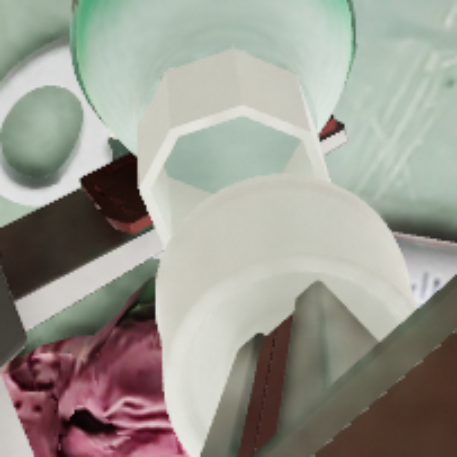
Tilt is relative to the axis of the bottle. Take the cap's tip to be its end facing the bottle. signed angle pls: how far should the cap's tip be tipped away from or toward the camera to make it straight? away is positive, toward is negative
-13°
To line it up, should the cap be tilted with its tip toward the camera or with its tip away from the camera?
Tilt it 13° with its tip toward the camera.
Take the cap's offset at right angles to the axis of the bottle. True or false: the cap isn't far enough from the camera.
False
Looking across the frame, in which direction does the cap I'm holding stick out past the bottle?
To the right.
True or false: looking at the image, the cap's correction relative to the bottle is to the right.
False
